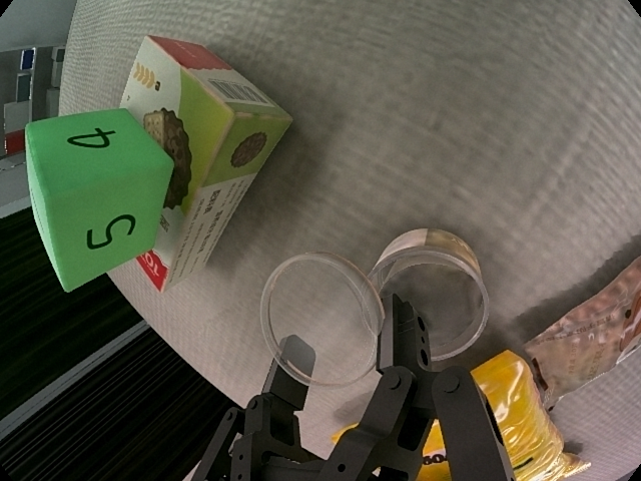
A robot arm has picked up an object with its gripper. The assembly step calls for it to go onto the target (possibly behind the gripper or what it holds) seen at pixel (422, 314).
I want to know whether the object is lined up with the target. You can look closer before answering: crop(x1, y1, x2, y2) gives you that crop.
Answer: crop(160, 81, 560, 481)
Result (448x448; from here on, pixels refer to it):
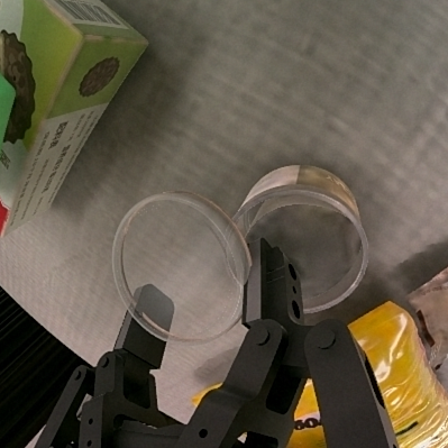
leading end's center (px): [178, 269]
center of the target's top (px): [293, 261]
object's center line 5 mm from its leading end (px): [171, 272]
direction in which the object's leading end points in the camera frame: [0.54, 0.02, 0.84]
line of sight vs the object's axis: 36.3°
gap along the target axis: 12.1 mm
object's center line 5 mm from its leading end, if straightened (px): [173, 276]
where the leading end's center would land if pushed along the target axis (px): [190, 253]

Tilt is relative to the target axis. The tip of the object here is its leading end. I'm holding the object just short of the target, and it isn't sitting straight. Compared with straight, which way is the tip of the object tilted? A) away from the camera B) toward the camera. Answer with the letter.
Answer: A

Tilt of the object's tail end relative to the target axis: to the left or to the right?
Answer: left

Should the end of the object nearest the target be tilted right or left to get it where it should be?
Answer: left

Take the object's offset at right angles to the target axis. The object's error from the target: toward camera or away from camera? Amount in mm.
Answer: Away from camera, 17.7 mm.

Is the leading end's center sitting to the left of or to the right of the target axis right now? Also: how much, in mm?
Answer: left, 40.1 mm

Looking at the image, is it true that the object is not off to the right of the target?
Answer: Yes
